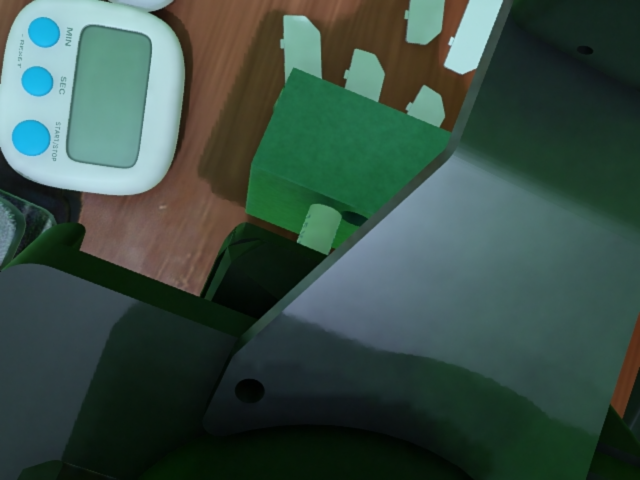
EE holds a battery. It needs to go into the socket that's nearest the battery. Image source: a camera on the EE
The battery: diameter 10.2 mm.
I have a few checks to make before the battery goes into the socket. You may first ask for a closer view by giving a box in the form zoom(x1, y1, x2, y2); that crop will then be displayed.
zoom(250, 140, 410, 300)
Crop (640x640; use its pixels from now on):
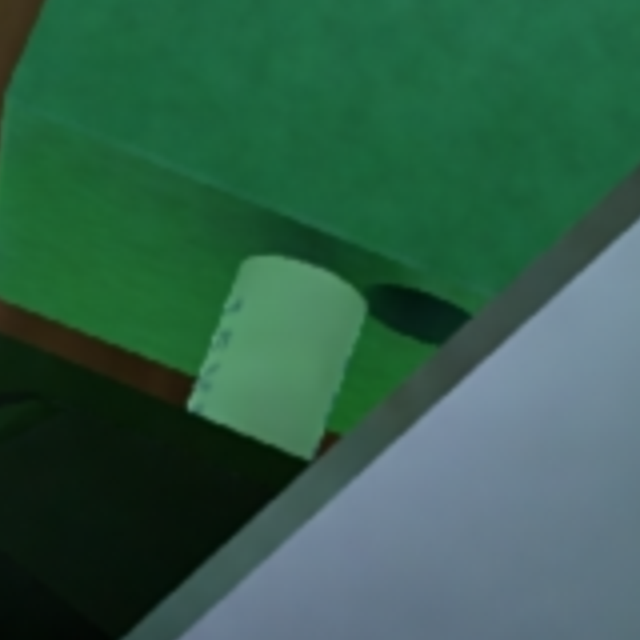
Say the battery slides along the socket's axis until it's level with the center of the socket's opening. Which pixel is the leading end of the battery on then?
(317, 252)
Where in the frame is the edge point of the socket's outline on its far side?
(412, 339)
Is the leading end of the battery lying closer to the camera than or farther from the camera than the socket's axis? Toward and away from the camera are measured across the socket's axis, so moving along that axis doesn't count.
Closer
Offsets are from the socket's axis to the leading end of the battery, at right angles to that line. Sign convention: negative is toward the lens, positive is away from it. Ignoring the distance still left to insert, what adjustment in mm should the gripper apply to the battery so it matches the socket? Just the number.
5.3
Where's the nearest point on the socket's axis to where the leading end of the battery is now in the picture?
(411, 347)
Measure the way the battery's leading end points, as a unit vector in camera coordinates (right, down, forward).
[0.33, -0.89, 0.31]
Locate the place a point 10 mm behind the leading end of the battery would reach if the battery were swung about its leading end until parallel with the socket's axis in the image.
(261, 397)
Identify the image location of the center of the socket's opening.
(422, 317)
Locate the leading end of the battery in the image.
(305, 282)
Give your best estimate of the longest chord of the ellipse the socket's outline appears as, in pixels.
139 px
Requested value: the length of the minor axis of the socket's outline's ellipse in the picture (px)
49 px
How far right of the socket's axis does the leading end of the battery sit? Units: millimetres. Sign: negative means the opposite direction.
-9.5
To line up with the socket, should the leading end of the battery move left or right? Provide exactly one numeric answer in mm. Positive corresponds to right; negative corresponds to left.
+9.5
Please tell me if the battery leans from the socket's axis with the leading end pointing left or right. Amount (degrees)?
Left, 1°
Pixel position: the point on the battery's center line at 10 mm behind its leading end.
(263, 398)
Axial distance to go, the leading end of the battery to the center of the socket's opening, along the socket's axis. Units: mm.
2.7 mm
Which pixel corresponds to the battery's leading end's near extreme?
(312, 259)
